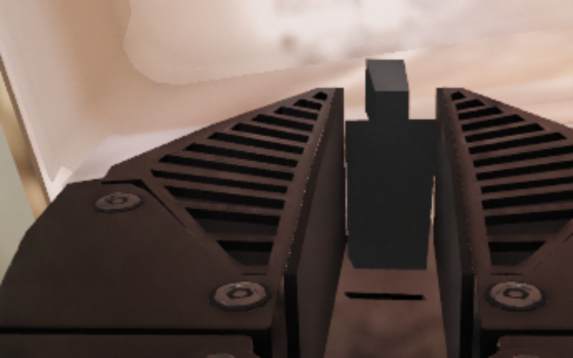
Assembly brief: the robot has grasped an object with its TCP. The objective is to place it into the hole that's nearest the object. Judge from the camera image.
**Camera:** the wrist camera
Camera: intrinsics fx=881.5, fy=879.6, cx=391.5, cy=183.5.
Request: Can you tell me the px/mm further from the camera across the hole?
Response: 2.9

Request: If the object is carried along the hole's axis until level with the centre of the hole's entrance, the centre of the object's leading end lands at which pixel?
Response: (388, 301)

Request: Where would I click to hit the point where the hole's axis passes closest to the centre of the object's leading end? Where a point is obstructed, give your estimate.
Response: (385, 266)

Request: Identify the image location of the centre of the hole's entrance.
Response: (385, 296)

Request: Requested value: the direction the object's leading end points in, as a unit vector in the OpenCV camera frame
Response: [-0.01, 0.80, 0.60]

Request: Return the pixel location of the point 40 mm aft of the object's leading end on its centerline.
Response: (390, 71)

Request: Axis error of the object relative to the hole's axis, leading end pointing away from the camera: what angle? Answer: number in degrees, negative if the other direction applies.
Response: 13

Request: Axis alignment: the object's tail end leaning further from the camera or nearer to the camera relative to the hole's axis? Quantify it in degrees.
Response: nearer, 13°

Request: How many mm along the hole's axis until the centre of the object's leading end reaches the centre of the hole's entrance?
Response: 6 mm

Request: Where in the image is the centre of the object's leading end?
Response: (388, 270)

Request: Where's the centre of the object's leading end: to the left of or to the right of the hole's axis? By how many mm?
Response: 0 mm

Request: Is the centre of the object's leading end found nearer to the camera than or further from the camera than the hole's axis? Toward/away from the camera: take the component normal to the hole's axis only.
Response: nearer

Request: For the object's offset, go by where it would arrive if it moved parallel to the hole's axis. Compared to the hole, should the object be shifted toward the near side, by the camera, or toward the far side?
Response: Toward the far side, 2 mm.
